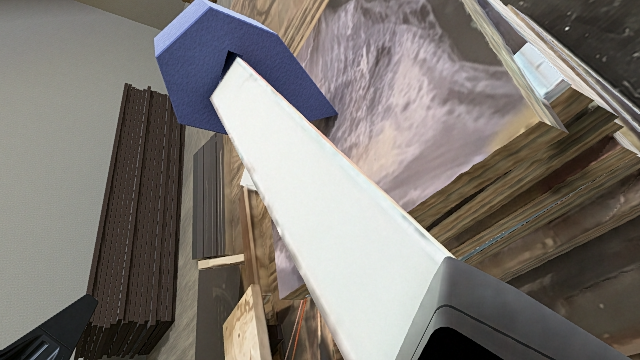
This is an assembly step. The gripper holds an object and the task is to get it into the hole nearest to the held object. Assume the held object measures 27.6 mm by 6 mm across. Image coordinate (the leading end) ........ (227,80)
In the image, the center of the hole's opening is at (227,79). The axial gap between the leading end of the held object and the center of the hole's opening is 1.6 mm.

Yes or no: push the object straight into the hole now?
No. Roll the object 17 deg counterclockwise, as seen from its back end. Then guide it straight in.
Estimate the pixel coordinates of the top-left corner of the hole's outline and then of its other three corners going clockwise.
(228,50), (243,55), (227,106), (212,102)
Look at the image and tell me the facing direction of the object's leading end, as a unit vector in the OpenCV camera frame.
[-0.40, -0.48, 0.78]
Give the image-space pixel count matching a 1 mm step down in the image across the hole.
1.8
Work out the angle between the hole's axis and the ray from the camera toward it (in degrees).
18 deg
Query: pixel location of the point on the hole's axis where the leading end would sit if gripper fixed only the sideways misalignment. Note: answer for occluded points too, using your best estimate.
(228,80)
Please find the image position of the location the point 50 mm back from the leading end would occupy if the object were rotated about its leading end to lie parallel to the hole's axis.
(247,112)
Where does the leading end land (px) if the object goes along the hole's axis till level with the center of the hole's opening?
(227,79)
